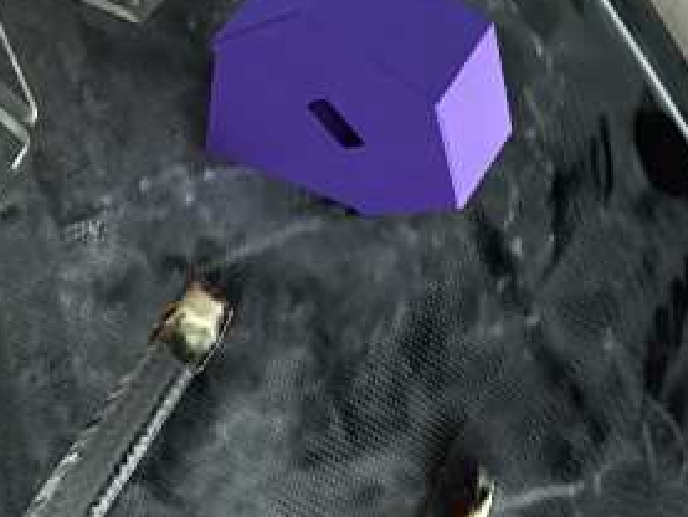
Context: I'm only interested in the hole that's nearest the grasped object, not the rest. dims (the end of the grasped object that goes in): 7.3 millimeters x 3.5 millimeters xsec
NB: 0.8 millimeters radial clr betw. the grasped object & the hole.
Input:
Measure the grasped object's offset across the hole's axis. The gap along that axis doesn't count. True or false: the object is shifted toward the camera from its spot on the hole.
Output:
True
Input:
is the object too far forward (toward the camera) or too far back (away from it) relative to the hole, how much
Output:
too far forward, 4.6 mm
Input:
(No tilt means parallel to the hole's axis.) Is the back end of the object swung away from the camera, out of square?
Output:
No
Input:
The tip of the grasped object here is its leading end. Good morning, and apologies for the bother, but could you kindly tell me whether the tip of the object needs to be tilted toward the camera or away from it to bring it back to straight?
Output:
Toward
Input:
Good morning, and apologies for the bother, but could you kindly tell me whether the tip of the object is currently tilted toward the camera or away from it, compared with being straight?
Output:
Away
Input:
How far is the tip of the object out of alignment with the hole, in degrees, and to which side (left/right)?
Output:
2 degrees, left
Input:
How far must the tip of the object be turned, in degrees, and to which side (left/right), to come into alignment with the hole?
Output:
2 degrees, right
